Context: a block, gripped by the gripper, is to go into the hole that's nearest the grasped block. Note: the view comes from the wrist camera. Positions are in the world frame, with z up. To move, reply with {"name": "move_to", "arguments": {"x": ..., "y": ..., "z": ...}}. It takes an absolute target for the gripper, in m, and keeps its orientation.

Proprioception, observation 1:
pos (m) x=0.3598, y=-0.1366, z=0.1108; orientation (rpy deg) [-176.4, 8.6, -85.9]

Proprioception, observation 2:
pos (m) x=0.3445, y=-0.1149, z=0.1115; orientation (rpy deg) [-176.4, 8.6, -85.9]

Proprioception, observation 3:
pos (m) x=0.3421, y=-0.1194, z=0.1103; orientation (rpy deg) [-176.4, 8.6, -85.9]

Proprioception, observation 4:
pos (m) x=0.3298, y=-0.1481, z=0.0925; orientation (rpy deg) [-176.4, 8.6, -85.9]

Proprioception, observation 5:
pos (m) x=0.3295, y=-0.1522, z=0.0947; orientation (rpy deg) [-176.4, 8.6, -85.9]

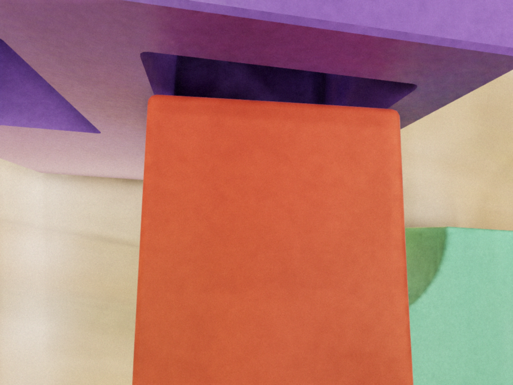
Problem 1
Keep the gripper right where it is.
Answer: {"name": "move_to", "arguments": {"x": 0.3295, "y": -0.1522, "z": 0.0947}}
